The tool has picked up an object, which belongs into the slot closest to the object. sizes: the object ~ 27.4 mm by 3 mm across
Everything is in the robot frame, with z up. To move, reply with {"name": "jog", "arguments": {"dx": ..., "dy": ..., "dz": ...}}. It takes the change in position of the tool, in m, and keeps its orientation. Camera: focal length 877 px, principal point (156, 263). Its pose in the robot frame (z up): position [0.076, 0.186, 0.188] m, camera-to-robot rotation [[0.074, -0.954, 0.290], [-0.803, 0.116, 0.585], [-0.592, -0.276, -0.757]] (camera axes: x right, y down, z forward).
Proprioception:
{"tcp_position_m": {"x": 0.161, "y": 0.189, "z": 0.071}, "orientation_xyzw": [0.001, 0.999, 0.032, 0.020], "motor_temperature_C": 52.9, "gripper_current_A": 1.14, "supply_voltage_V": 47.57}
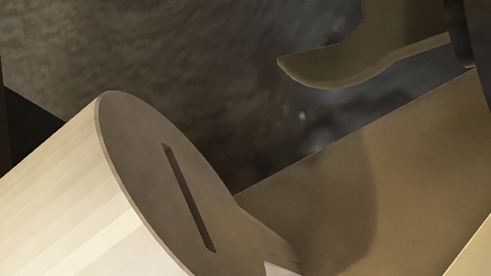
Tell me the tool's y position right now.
0.189
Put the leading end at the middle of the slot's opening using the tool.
{"name": "jog", "arguments": {"dx": -0.020, "dy": 0.031, "dz": -0.019}}
